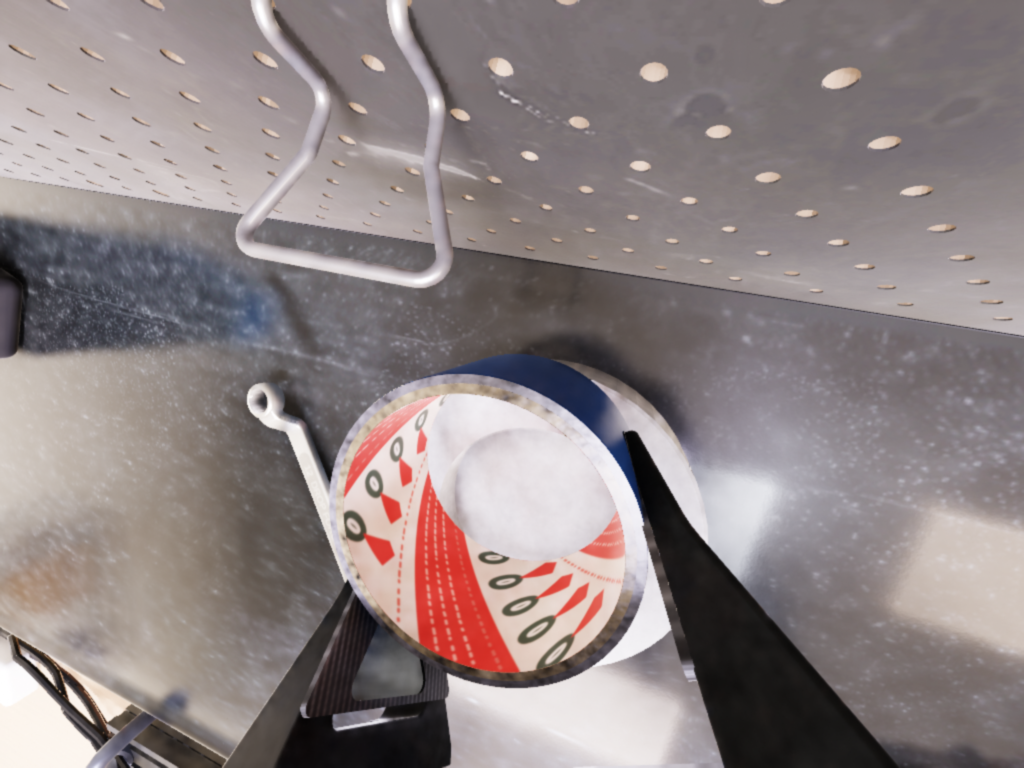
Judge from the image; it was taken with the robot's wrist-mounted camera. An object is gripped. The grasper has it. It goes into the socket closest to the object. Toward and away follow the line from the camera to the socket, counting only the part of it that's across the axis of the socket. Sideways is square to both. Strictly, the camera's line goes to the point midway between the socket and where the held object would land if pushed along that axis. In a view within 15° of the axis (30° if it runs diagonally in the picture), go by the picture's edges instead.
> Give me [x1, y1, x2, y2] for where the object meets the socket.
[270, 148, 890, 768]
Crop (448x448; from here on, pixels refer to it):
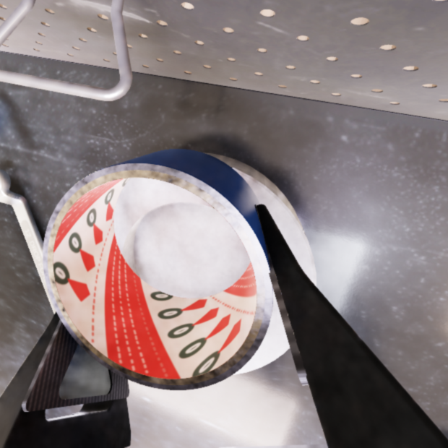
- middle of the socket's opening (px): [188, 273]
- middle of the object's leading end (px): [179, 231]
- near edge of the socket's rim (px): [222, 212]
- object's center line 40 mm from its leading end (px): [152, 271]
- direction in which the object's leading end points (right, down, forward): [0.27, -0.17, 0.95]
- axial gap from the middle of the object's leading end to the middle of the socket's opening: 14 mm
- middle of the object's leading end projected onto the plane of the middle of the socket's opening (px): [186, 221]
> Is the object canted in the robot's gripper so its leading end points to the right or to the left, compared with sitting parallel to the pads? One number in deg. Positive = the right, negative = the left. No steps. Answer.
-0.3
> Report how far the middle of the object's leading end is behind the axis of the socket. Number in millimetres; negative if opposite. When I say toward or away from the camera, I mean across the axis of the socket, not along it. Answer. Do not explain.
-27
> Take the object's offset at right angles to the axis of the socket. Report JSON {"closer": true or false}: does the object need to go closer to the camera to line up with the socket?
{"closer": false}
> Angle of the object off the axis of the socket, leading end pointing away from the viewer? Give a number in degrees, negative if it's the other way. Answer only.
0.4
